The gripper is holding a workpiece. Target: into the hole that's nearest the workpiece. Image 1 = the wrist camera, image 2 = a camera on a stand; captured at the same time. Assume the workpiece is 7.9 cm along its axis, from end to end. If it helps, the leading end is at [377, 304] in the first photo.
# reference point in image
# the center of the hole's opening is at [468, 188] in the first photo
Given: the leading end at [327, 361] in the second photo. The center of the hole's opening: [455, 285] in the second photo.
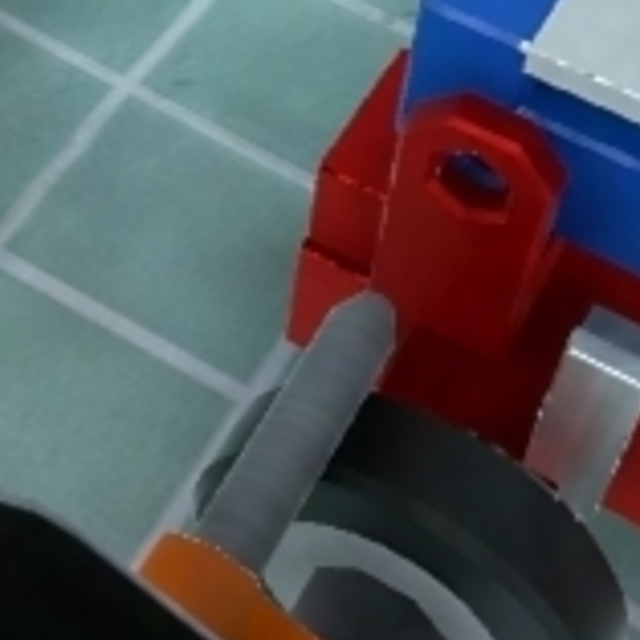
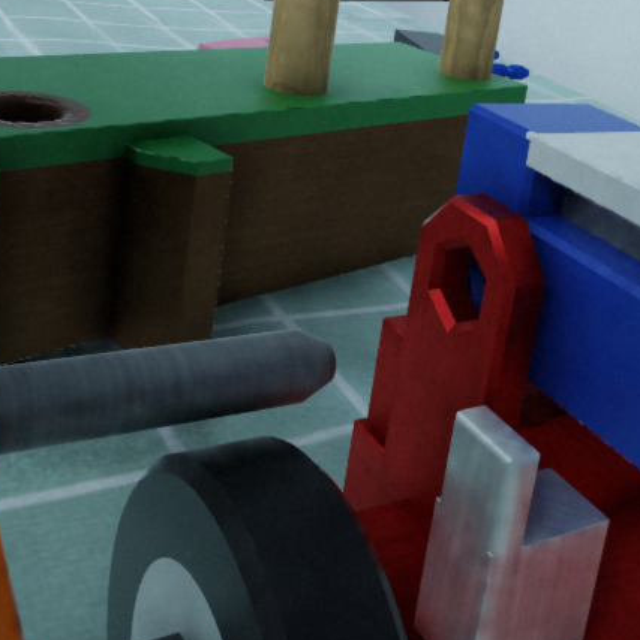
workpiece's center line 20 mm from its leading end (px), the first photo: [294, 441]
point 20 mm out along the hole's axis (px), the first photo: [389, 316]
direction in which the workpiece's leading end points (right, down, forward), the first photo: [0.47, -0.59, 0.66]
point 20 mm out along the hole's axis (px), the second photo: [296, 304]
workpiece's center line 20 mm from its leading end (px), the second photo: [150, 387]
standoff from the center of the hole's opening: 13.1 mm
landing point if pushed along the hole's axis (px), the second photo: [426, 345]
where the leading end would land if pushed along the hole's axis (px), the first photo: [427, 223]
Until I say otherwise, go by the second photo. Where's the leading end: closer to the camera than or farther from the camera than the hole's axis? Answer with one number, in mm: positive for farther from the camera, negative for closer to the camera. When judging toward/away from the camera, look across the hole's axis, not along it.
7.9
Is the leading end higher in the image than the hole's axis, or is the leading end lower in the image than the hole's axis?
lower
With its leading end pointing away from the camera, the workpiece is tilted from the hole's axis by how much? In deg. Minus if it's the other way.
1.2
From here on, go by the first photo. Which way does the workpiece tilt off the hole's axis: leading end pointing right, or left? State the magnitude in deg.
0.6° left
